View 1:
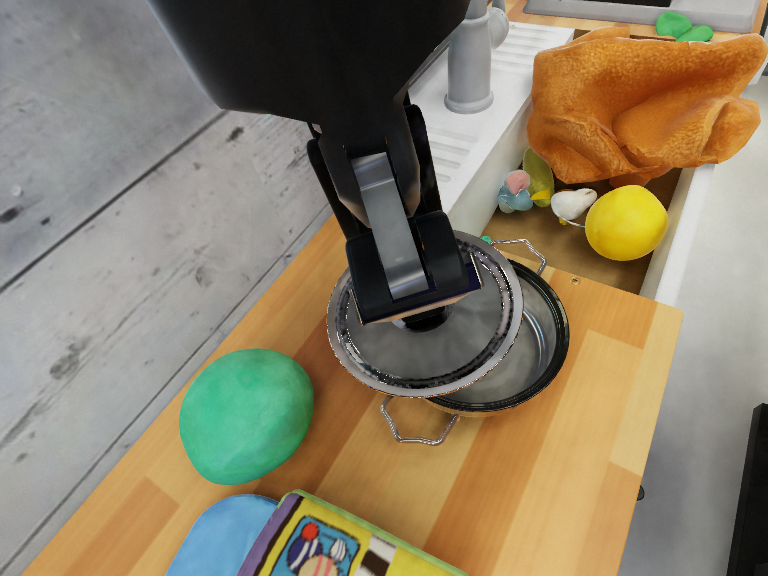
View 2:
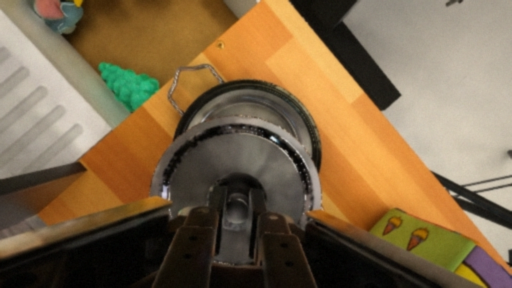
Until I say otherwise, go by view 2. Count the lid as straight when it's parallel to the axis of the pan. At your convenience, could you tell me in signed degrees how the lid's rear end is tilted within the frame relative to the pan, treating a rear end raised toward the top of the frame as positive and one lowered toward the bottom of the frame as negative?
-5°
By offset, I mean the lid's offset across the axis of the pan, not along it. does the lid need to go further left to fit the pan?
no
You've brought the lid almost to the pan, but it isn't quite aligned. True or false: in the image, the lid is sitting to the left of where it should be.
True
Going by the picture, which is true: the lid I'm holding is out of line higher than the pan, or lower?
lower
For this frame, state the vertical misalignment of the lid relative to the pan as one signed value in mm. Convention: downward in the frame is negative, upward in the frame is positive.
-25.0 mm
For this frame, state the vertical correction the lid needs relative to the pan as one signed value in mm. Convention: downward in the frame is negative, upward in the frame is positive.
+25.0 mm
